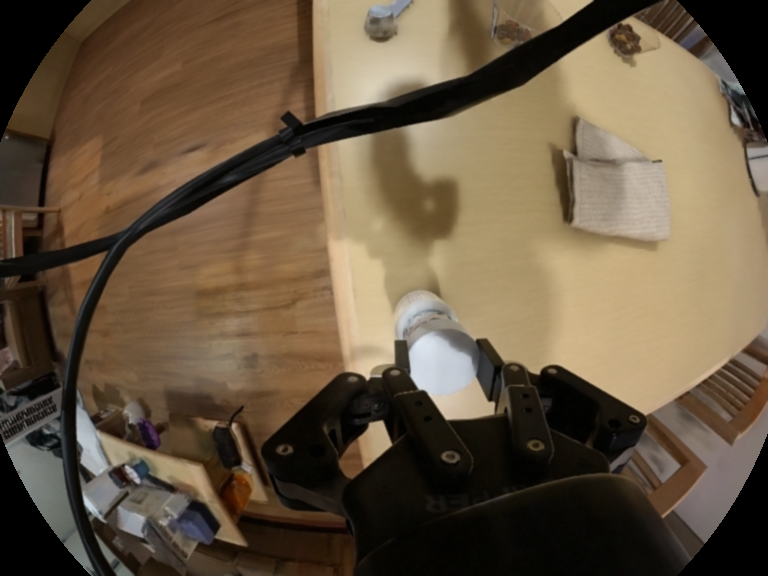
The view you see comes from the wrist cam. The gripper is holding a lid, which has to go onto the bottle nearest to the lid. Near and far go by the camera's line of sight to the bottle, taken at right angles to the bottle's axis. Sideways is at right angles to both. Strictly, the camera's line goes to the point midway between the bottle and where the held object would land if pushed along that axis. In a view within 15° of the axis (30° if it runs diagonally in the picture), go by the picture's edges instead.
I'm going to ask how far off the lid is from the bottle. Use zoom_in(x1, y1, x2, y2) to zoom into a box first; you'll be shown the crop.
zoom_in(390, 290, 510, 410)
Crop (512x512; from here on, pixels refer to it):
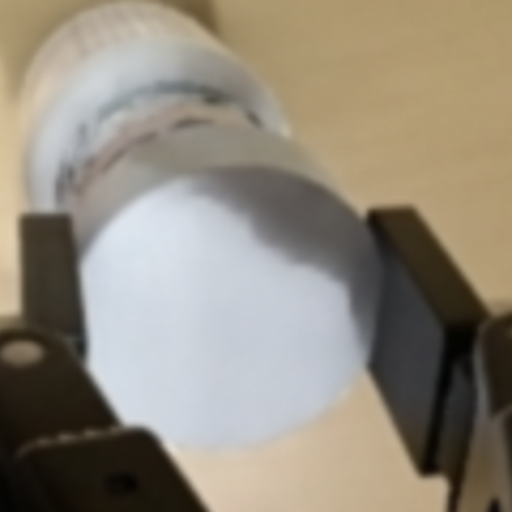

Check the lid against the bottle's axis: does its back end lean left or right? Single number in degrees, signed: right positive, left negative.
-4

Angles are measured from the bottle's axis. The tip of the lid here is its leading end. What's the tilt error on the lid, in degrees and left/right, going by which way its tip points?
4° right

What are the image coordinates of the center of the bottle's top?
[197, 235]

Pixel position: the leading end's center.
[213, 264]

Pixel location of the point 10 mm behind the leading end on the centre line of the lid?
[222, 295]

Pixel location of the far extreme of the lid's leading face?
[270, 377]

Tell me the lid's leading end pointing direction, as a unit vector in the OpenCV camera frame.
[0.05, -0.22, 0.98]

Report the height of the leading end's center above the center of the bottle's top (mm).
14 mm

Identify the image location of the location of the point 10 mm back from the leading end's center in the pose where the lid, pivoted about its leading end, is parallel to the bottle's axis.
[225, 288]

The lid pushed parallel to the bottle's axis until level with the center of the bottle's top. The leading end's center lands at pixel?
[198, 235]

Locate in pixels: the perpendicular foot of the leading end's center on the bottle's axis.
[211, 264]
